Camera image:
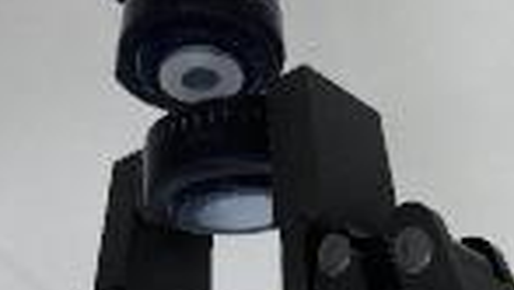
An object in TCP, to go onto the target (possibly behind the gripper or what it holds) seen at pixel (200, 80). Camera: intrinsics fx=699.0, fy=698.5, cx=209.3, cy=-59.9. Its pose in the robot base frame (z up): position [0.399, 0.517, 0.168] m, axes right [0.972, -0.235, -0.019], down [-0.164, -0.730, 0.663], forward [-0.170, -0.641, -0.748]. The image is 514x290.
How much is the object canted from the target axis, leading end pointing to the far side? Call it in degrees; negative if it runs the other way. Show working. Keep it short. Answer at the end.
If it were straight, the object would be seen about 57° from end-on
It's seen about 66° from end-on
Its rear end leans 66 - 57 = 9° to the far side, so its leading end points to the near side
Final answer: -9

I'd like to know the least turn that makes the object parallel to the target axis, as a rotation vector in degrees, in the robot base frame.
[-9, -2, 0]

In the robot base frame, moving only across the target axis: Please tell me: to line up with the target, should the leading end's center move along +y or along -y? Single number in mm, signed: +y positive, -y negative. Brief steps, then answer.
Move right ≈ -5.4 mm, along [0.97, -0.24, 0.00]
Move to the far side ≈ -1.7 mm, along [-0.24, -0.97, 0.00]
y: -5.4 × -0.24 + -1.7 × -0.97 = 2.9 mm
Final answer: 2.9

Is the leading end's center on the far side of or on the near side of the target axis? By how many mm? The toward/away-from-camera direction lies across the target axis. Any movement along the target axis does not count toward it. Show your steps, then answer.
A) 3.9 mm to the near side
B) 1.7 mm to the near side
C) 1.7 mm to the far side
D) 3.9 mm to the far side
Leading end at [232, 138], target at [200, 80]
Gap along the axis ≈ 10.0 mm
Pushed straight on, it lands at [232, 87]
Its miss has a component of 6.1 px to the far side
Scale that way ≈ 3.61 px/mm
Offset = 6.1 / 3.61 = 1.7 mm
Final answer: C

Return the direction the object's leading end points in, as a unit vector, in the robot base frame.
[-0.04, 0.16, -0.99]

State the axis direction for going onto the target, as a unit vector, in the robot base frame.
[0.00, 0.00, -1.00]

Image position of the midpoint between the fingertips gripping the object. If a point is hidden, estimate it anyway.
[237, 155]

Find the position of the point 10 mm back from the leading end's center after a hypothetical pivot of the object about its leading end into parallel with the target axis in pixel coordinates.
[233, 196]

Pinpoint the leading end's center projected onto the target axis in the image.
[199, 131]
